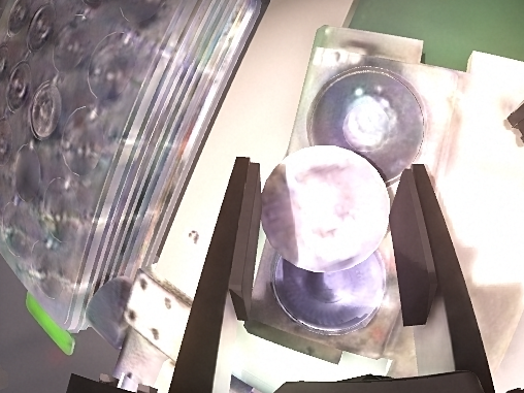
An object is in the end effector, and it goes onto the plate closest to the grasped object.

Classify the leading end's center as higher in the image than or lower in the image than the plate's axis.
higher

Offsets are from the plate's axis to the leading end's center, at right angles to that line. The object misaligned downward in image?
No

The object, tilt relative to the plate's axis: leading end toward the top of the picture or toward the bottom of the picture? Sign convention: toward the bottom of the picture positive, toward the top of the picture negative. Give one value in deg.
17

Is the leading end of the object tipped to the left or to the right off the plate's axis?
left
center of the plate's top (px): (349, 207)
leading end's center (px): (325, 207)
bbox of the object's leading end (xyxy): [259, 145, 389, 272]

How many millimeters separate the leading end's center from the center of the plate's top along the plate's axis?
Unclear from nearly end-on: roughly 11 to 27 mm. A look from the side would help.
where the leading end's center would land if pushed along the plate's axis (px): (337, 201)
